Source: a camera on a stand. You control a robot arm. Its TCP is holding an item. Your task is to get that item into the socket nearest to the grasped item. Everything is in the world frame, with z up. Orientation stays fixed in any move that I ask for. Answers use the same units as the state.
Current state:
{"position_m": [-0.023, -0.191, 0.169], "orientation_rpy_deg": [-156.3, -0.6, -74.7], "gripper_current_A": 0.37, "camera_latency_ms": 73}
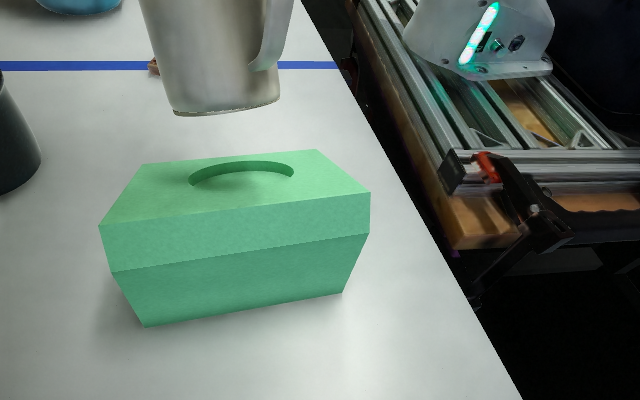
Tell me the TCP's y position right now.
-0.191
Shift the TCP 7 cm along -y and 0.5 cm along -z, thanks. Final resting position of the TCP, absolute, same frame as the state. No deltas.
[-0.023, -0.261, 0.164]
